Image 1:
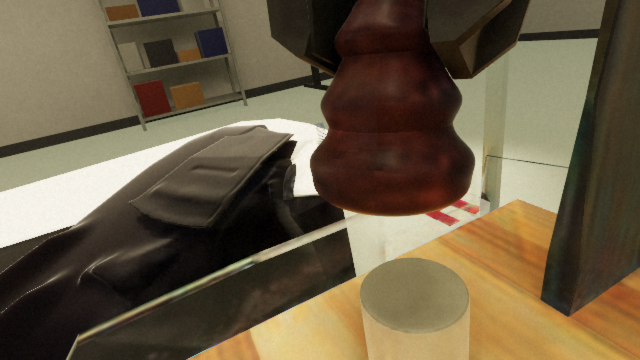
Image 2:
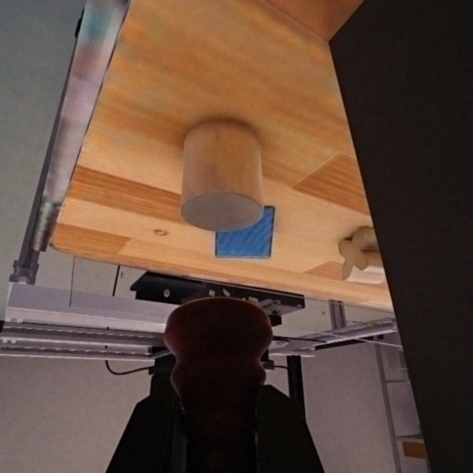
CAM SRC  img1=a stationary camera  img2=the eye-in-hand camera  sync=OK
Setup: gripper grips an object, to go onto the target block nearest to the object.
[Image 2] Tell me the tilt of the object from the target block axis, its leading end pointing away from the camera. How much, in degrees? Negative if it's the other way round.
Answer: 10
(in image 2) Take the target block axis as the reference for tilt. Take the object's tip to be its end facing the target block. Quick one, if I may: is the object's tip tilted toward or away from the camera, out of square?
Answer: Away
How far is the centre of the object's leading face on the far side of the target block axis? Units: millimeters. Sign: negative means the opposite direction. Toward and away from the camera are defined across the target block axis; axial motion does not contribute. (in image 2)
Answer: 7.0
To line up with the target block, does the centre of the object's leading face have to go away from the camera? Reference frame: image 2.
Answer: No
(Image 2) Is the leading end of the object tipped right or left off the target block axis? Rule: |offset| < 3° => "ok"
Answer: ok
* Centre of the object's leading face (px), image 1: [388, 194]
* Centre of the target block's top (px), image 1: [412, 289]
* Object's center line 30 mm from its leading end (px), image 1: [388, 47]
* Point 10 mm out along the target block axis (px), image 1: [410, 259]
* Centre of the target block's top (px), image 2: [222, 215]
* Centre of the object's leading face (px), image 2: [218, 313]
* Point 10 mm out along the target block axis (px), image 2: [222, 241]
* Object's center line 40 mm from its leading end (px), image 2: [218, 460]
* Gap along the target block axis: 32.2 mm
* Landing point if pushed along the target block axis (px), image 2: [219, 224]
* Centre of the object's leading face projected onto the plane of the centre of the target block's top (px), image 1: [398, 305]
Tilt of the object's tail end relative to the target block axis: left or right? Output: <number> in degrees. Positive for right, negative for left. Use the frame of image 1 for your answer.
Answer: 4
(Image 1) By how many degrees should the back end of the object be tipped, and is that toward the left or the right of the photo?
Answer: 4°, toward the left.
